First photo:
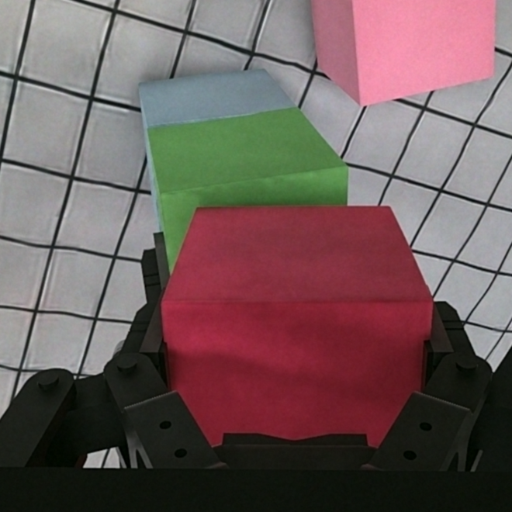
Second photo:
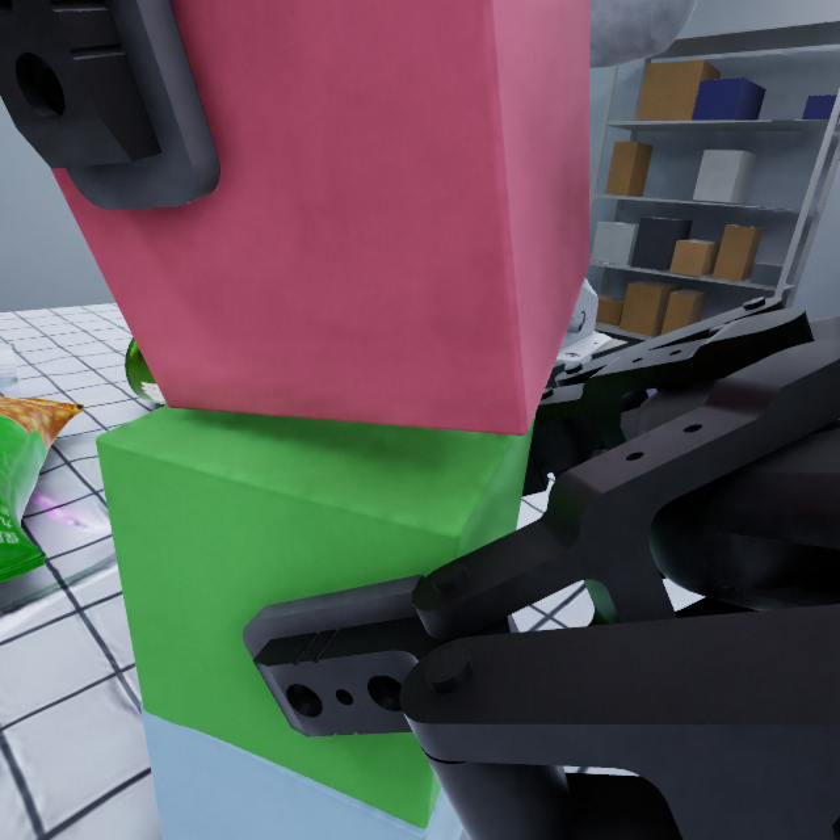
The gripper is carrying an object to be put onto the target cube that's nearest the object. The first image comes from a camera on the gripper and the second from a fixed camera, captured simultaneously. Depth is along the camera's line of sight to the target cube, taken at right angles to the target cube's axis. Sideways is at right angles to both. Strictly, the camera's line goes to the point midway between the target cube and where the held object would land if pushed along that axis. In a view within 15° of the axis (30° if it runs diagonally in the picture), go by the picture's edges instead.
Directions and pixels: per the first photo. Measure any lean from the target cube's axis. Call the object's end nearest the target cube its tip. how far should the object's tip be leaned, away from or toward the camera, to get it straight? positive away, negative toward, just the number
-14°
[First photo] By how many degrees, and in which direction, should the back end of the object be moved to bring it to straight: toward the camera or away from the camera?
14°, away from the camera
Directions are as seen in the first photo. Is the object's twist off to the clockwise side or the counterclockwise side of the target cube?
clockwise
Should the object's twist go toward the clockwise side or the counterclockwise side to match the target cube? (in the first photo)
counterclockwise
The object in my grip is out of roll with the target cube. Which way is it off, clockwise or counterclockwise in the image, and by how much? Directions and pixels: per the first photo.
Clockwise, by 2°.
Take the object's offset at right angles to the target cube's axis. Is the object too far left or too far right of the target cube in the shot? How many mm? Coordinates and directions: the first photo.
Right, 6 mm
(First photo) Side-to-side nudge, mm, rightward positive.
-6 mm
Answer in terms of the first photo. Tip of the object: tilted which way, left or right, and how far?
11° to the right
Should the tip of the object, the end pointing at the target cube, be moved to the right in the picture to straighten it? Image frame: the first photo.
No
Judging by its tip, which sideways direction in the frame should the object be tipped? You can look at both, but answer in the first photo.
Left
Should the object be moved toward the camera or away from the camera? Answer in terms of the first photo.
toward the camera
